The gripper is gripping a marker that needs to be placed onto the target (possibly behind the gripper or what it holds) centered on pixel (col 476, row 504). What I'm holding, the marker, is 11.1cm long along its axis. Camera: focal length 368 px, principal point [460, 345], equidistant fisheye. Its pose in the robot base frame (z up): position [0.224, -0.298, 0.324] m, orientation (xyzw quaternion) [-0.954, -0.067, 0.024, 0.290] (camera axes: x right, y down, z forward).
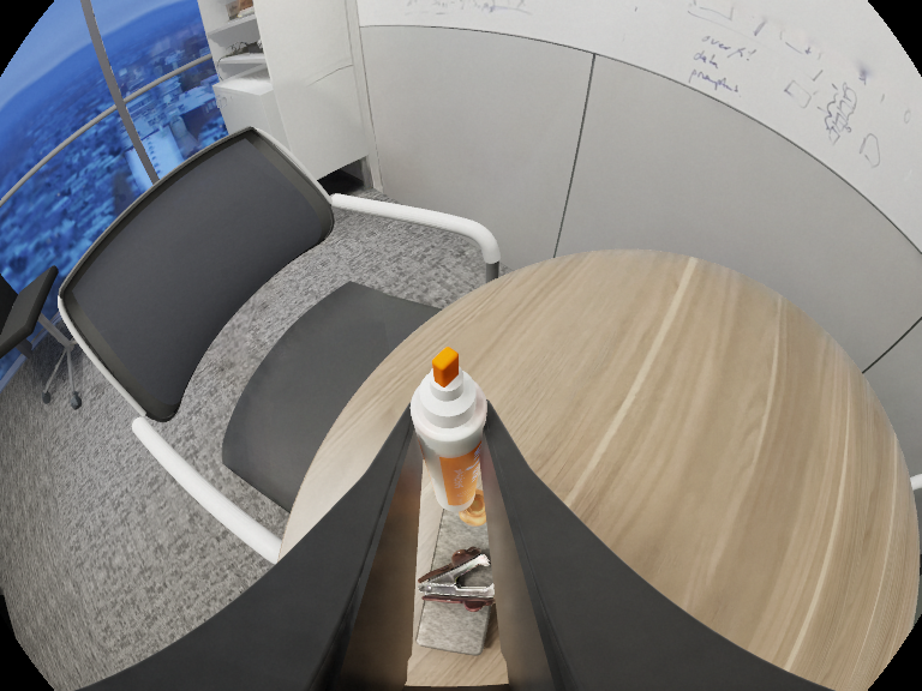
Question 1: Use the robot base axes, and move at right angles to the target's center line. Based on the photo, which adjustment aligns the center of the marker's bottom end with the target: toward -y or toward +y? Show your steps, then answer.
Move to the right ≈ 9.9 mm, along [0.99, 0.14, 0.00]
Move toward the bottom of the picture ≈ 3.6 mm, along [0.14, -0.99, 0.00]
y: 9.9 × 0.14 + 3.6 × -0.99 = -2.2 mm
So: -y

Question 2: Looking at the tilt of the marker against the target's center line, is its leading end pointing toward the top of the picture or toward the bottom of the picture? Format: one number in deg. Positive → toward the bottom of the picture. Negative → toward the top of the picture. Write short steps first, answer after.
Leading end at [455, 493]
50 mm back along its center line: [452, 460]
If it were straight, that would be at [452, 465]
The difference has a component of 4.3 px toward the top of the picture
At about 2.91 px/mm, that's 4.3 / 2.91 = 1.5 mm
Its back end leans asin(1.5 / 50) = 2° that way, so its leading end points toward the bottom of the picture
So: 2

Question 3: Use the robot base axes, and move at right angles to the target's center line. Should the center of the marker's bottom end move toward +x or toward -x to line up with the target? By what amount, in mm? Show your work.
Move to the right ≈ 9.9 mm, along [0.99, 0.14, 0.00]
Move toward the bottom of the picture ≈ 3.6 mm, along [0.14, -0.99, 0.00]
x: 9.9 × 0.99 + 3.6 × 0.14 = 10.3 mm
So: +x, 10.3 mm

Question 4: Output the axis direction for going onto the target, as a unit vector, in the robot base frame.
[0.00, 0.00, -1.00]

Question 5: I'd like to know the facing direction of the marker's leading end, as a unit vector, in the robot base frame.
[0.00, -0.03, -1.00]

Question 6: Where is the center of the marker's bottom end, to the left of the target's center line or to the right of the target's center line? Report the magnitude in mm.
left, 9.9 mm

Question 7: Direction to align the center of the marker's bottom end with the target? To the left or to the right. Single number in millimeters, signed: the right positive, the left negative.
9.9

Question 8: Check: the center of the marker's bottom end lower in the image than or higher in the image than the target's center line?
higher

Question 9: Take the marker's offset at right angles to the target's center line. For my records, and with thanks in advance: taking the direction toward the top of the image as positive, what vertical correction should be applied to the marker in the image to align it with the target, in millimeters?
-3.6 mm

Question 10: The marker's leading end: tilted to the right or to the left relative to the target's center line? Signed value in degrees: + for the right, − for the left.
0

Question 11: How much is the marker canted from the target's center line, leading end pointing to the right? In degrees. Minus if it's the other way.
0
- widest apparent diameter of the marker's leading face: 39 px
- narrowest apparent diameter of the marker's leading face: 37 px
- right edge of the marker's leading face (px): [474, 493]
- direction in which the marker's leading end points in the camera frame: [0.00, 0.58, 0.81]

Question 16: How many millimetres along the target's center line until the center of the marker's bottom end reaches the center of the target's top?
Unclear when looking along the axis: about 0 to 13 mm. A look from the side would help.
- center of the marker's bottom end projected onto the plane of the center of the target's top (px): [455, 497]
